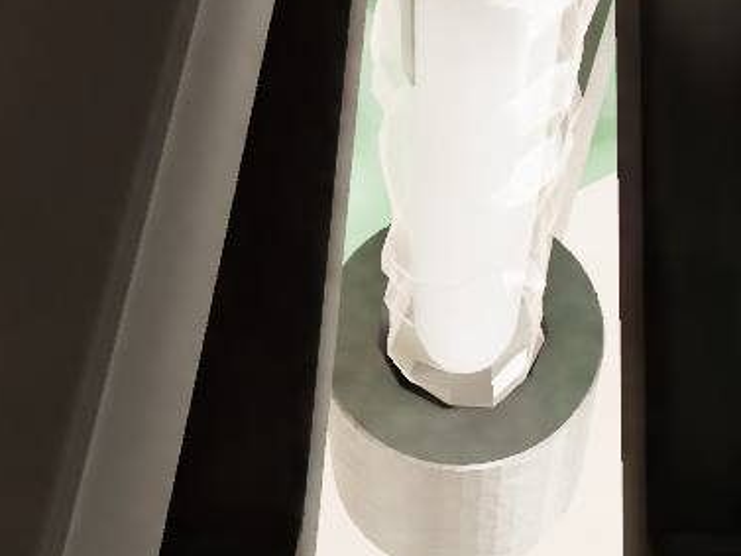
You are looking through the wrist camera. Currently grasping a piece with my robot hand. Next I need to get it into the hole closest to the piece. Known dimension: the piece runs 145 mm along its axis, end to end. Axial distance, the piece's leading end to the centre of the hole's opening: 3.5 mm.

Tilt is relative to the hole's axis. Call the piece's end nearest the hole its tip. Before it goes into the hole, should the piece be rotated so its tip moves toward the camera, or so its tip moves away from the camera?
It should be rotated so its tip moves toward the camera.

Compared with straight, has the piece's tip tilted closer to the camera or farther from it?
Farther from the camera.

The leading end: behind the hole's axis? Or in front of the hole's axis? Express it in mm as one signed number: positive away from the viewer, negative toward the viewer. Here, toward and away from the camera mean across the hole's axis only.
-3

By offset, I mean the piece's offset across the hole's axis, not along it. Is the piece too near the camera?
Yes

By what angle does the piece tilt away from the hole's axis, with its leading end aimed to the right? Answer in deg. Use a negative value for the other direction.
0
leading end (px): x=465, y=336
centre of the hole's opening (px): x=462, y=327
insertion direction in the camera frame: [-0.06, 0.67, 0.74]
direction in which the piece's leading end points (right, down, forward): [-0.07, 0.59, 0.80]
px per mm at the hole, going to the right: 9.0
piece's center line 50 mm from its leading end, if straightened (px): x=477, y=58
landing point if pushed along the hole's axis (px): x=464, y=351
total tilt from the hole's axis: 5 degrees
